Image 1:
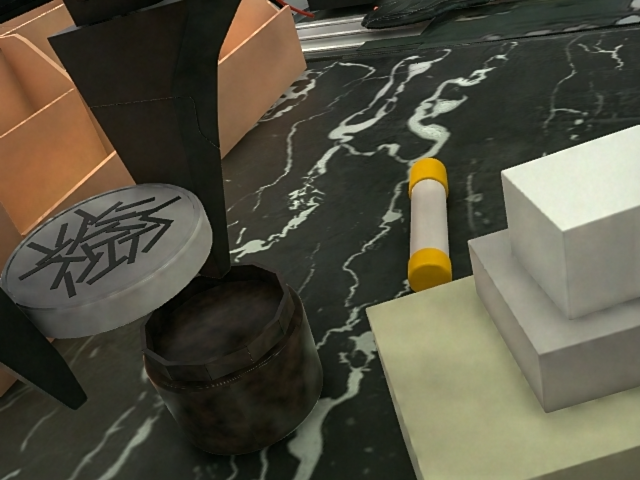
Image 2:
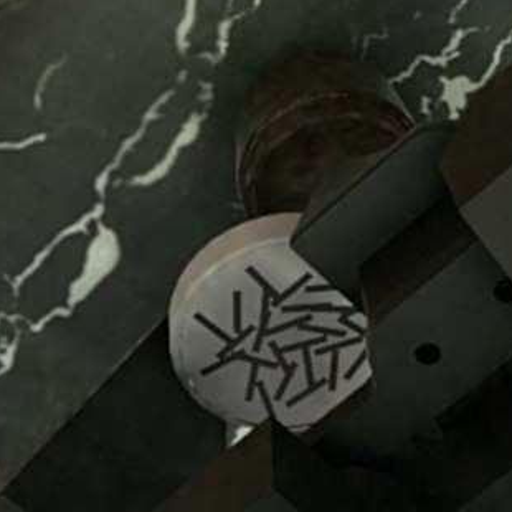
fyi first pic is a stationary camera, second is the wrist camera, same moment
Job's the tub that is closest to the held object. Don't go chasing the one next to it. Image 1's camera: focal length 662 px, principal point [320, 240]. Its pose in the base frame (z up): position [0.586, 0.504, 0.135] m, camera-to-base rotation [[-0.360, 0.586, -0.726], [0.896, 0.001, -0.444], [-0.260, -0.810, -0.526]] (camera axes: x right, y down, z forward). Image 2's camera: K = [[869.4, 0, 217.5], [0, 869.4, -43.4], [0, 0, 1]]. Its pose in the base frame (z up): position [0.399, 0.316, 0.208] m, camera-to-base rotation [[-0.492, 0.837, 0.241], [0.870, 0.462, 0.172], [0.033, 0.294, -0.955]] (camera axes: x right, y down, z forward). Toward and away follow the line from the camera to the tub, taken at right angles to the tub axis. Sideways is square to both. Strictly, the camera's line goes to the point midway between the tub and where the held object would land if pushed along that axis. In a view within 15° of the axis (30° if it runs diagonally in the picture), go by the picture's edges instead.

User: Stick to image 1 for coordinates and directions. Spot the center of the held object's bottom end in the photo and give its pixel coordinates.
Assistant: [115, 266]

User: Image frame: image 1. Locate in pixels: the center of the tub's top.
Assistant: [213, 309]

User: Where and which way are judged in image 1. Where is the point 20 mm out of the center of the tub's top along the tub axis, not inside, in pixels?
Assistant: [186, 249]

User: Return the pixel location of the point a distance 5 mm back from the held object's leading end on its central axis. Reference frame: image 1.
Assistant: [107, 249]

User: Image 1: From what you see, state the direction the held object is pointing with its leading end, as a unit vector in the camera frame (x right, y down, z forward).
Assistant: [0.23, 0.79, 0.56]

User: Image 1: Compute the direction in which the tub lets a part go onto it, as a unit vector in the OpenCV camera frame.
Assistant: [0.26, 0.81, 0.53]

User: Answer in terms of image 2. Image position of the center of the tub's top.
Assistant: [338, 194]

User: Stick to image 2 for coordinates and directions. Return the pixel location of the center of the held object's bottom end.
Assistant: [287, 310]

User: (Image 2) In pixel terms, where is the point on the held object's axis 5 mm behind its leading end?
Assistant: [291, 329]

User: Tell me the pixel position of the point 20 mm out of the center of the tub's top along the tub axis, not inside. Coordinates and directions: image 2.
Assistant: [354, 248]

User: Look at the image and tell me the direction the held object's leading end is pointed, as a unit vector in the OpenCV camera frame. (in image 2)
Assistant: [-0.06, -0.34, 0.94]

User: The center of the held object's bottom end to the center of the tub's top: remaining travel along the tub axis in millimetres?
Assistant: 27 mm

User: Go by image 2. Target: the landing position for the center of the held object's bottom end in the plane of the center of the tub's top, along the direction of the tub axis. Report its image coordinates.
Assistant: [275, 232]

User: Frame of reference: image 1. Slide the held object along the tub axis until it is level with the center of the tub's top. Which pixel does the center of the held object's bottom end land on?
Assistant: [159, 348]

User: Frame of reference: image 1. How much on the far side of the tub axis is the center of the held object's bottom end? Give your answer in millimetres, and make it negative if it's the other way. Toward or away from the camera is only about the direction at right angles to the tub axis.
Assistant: -5

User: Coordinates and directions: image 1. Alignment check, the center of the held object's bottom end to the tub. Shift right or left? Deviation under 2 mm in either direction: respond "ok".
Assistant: right

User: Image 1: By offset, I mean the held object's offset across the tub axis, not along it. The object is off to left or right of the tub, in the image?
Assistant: Left

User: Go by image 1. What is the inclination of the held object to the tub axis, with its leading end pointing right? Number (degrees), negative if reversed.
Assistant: -1

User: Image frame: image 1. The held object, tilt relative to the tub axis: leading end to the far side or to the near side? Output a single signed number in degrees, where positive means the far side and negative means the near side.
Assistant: 3

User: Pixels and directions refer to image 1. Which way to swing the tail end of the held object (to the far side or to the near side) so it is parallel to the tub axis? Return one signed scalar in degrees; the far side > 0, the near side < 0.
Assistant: 3
